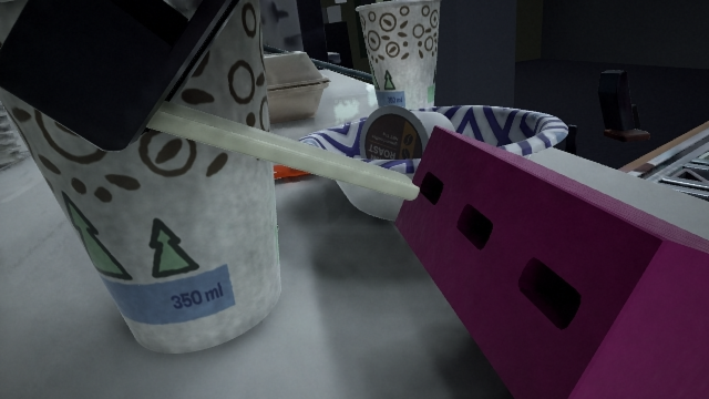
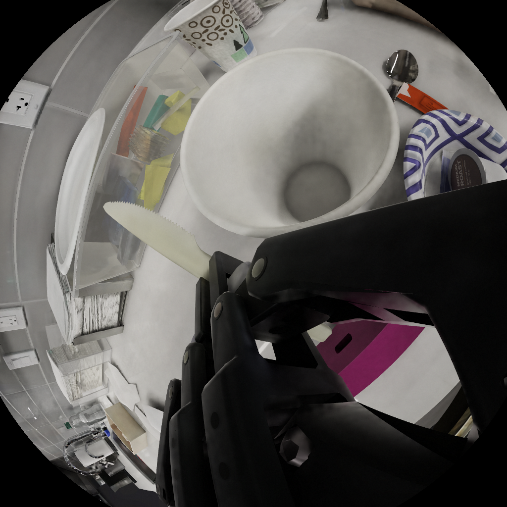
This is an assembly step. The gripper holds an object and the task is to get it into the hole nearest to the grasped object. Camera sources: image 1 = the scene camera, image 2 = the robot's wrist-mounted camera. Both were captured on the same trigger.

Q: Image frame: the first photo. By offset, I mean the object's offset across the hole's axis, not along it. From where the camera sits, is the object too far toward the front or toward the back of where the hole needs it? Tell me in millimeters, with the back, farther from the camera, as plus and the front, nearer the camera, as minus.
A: +0.7 mm
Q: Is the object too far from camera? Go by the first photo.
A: Yes
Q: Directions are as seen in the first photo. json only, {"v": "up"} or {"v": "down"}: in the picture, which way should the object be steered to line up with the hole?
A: {"v": "down"}
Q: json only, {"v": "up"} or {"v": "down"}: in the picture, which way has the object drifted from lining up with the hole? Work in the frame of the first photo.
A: {"v": "up"}
